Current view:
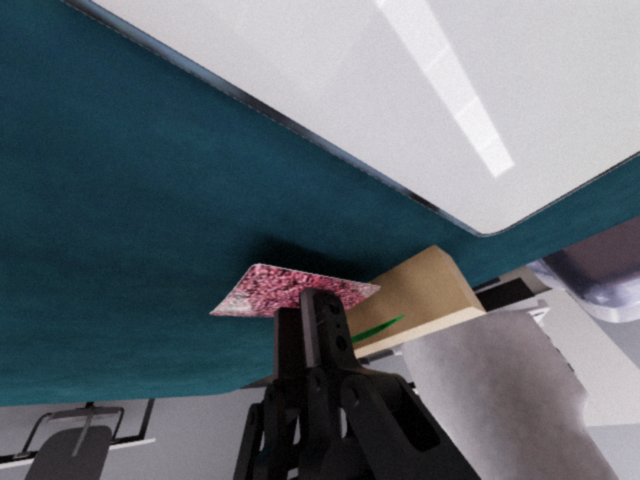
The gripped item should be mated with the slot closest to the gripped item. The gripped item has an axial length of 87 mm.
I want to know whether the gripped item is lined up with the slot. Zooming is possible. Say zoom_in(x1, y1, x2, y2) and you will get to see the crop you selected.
zoom_in(140, 160, 440, 460)
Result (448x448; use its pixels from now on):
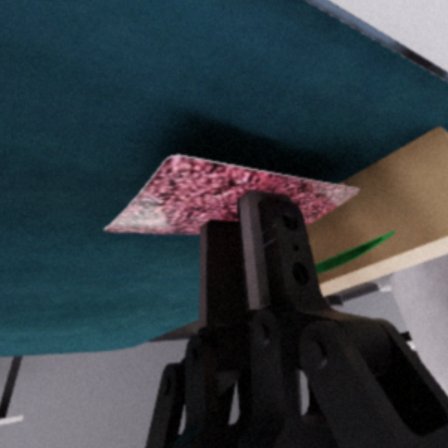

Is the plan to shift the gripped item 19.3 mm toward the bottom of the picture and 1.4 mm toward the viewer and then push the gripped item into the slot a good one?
Not yet. Tilt the gripped item's tail end 5.6° toward the top of the picture, pivoting on its leading end. Then make that move, and push it straight in.
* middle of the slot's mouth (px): (332, 263)
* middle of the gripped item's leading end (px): (316, 217)
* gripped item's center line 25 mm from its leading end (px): (278, 213)
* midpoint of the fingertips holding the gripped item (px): (247, 226)
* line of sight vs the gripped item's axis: 41.9°
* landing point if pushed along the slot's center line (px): (334, 221)
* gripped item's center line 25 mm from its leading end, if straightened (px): (278, 208)
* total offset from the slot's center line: 19.4 mm
